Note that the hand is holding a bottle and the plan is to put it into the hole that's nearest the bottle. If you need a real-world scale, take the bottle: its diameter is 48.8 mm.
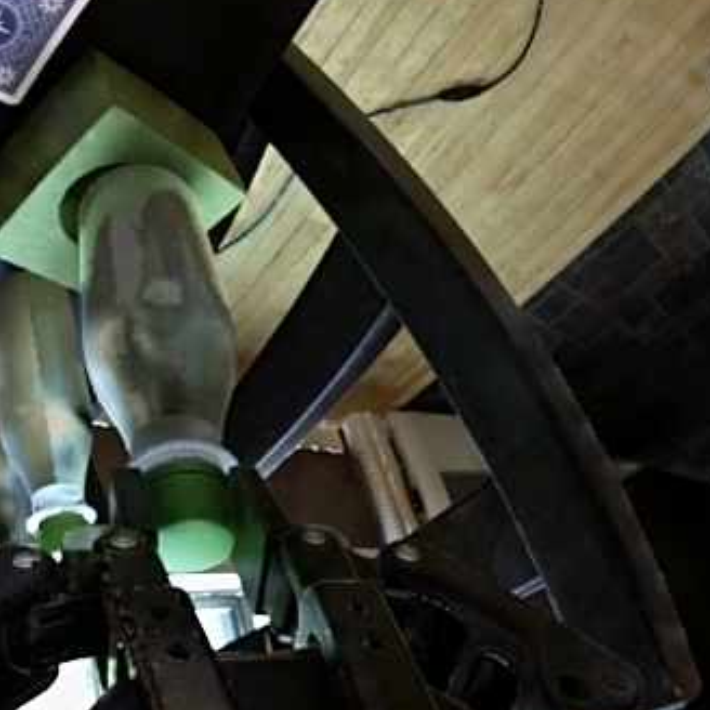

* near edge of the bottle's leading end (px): [123, 166]

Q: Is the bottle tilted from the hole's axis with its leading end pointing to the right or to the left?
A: right
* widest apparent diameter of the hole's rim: 119 px
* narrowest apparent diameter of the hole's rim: 88 px
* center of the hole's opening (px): [117, 209]
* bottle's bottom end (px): [138, 217]
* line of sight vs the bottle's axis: 28°

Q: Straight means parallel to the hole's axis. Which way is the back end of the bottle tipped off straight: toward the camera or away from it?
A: The back end is tipped toward the camera.
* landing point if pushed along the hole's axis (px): [134, 206]
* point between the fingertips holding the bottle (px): [182, 501]
